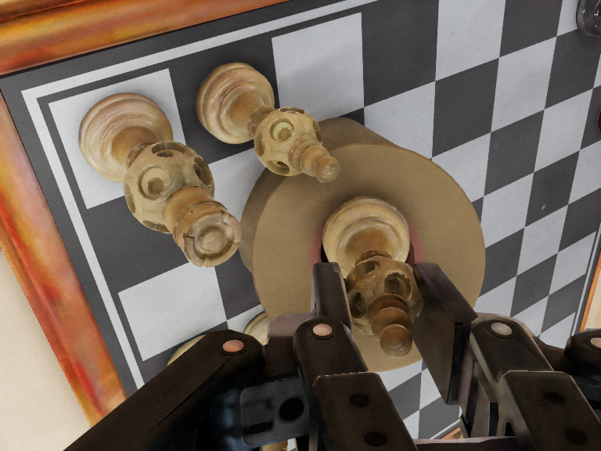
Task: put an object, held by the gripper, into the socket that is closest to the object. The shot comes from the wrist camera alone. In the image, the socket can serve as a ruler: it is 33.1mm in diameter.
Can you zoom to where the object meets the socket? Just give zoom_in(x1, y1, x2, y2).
zoom_in(230, 140, 510, 420)
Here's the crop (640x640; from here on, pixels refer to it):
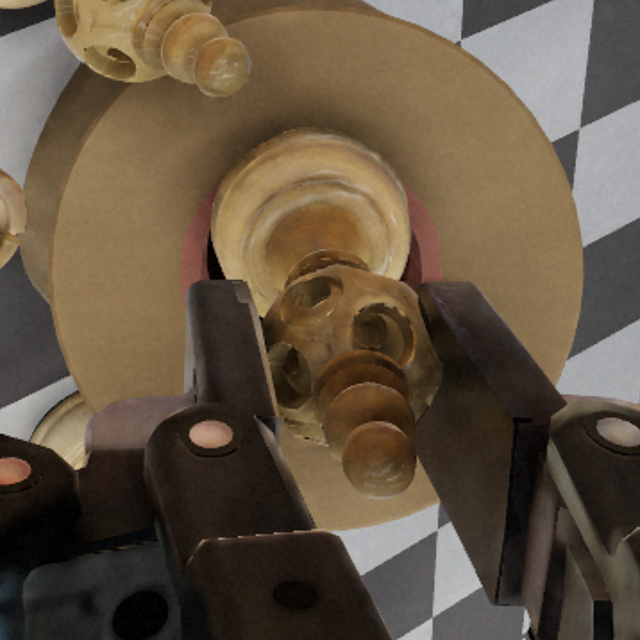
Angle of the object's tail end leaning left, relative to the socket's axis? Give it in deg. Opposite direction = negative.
-5
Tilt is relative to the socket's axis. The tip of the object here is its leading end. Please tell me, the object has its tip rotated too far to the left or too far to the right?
Too far to the left.
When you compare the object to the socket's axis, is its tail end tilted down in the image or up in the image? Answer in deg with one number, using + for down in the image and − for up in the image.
14
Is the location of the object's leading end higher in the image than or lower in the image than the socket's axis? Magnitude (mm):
8.9 mm higher
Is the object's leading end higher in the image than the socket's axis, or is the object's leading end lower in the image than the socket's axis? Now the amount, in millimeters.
8.9 mm higher
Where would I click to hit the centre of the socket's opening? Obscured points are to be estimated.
[311, 274]
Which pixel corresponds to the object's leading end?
[309, 220]
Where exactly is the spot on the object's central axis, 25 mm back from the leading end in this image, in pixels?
[331, 291]
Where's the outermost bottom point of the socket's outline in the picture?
[309, 384]
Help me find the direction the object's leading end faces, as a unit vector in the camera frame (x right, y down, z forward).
[-0.01, -0.35, 0.94]
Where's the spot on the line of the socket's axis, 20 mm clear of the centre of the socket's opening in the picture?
[314, 300]
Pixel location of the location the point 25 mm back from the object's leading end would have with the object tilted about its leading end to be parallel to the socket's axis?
[313, 246]
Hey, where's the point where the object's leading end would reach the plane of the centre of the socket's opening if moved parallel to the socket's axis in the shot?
[308, 215]
